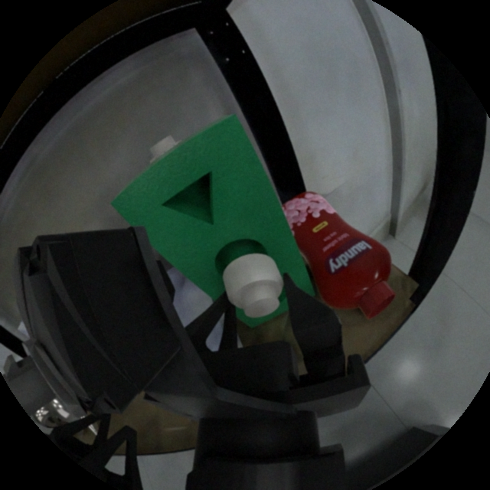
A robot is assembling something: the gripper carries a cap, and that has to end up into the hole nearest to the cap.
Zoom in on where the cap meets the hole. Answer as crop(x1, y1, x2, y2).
crop(180, 210, 310, 340)
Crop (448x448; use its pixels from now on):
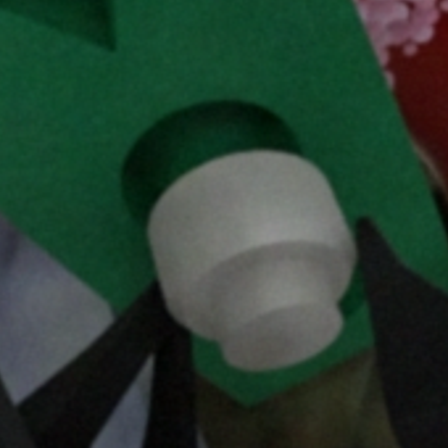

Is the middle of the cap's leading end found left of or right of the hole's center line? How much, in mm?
right, 2.8 mm

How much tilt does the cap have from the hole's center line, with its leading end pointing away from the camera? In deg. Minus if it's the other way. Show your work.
If it were straight, the cap would be seen about 49° from end-on
It's seen about 53° from end-on
Its rear end leans 53 - 49 = 4° away from the camera, so its leading end points toward the camera
Answer: -4

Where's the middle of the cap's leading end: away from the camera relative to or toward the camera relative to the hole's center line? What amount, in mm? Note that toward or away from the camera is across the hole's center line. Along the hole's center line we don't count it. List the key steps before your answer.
Leading end at (242, 221), hole at (214, 178)
Gap along the axis ≈ 11.9 mm
Pushed straight in, it lands at (229, 188)
Its miss has a component of 14.1 px away from the camera
Scale that way ≈ 2.83 px/mm
Offset = 14.1 / 2.83 = 5.0 mm
Answer: away, 5.0 mm

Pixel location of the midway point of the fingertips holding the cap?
(267, 267)

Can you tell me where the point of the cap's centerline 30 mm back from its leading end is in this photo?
(278, 327)
